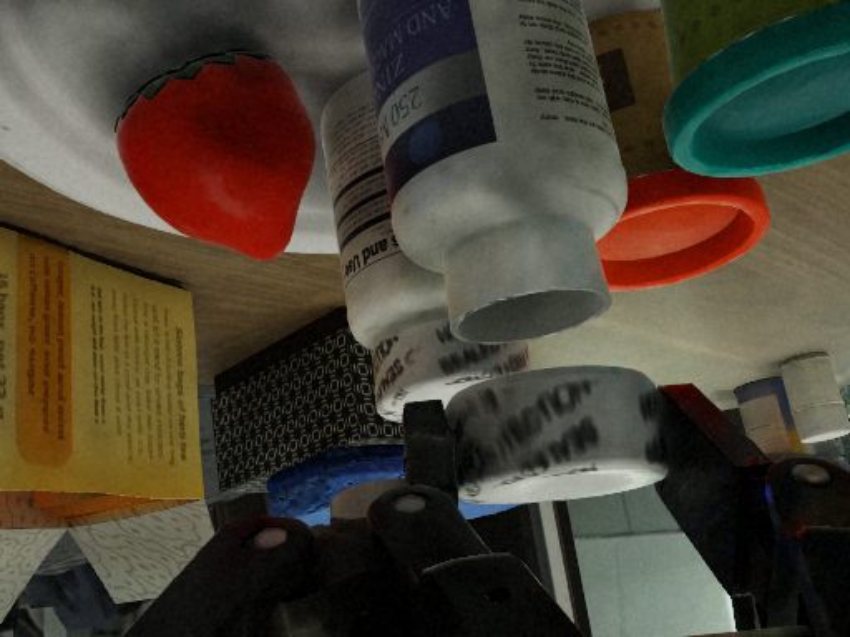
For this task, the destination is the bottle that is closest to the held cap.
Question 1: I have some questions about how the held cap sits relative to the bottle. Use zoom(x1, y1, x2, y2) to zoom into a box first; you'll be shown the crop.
zoom(380, 240, 680, 540)
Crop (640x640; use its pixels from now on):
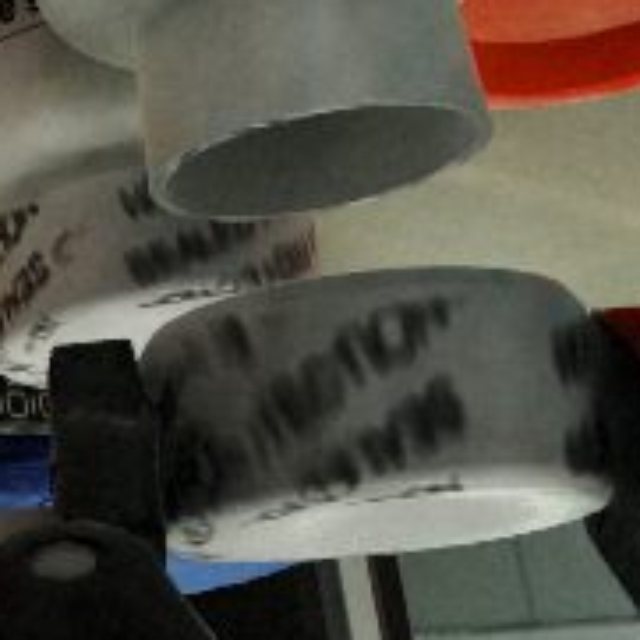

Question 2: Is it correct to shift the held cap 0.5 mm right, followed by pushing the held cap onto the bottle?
No. That move goes the wrong way. Tilt the held cap's back end 4° right, pivoting on its leading end. Move the held cap 0.5 mm left. Then push it straight on.

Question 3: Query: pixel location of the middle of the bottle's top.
(320, 165)

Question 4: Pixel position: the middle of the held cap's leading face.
(358, 322)

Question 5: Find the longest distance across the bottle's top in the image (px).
349 px

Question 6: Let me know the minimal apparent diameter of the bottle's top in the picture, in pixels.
103 px

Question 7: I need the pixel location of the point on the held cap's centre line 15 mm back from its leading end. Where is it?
(380, 496)

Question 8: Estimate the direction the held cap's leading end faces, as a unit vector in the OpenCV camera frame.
[-0.08, -0.95, 0.31]

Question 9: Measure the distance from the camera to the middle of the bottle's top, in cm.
17.4 cm

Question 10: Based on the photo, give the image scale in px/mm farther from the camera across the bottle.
3.3

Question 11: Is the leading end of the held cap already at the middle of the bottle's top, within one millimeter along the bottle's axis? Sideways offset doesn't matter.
No

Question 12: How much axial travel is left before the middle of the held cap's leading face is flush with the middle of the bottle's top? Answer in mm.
14.6 mm

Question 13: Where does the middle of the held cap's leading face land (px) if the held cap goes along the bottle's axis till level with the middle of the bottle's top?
(326, 163)

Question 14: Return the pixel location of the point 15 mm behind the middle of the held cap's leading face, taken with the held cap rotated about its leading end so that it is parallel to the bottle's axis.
(392, 495)
